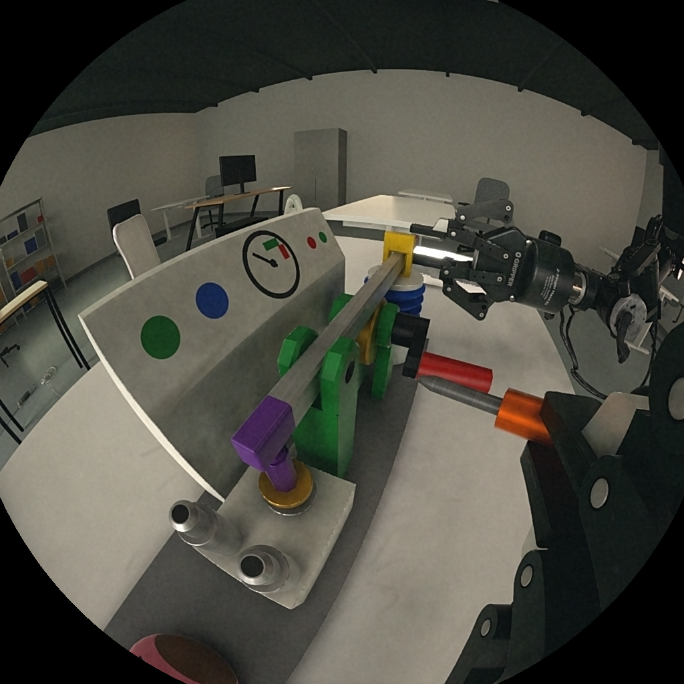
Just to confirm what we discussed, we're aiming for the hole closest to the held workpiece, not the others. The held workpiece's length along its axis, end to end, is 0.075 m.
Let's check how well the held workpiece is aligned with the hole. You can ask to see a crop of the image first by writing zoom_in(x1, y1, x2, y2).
zoom_in(320, 260, 540, 480)
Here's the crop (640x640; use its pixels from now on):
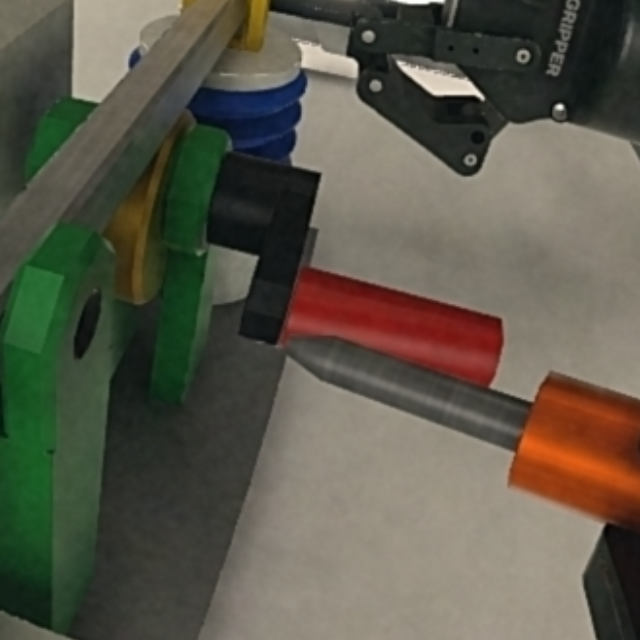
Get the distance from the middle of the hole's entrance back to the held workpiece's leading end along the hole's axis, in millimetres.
26.5 mm
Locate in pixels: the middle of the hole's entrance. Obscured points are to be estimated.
(87, 324)
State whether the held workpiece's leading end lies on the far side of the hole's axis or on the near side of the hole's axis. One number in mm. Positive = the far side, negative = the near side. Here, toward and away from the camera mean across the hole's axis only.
1.0
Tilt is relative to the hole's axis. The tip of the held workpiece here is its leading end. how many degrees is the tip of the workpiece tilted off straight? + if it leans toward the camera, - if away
-25°
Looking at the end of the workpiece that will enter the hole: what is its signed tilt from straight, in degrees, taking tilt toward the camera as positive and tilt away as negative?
-25°
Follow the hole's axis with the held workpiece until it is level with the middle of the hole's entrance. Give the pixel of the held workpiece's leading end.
(99, 290)
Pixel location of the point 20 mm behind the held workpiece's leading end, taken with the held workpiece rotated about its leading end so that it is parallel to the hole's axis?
(433, 383)
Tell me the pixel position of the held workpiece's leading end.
(289, 344)
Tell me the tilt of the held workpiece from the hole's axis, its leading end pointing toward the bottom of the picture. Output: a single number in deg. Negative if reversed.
-4
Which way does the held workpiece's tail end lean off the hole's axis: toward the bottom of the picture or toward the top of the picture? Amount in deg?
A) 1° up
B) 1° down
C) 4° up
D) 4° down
D
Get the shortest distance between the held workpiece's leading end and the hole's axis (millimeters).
5.0 mm
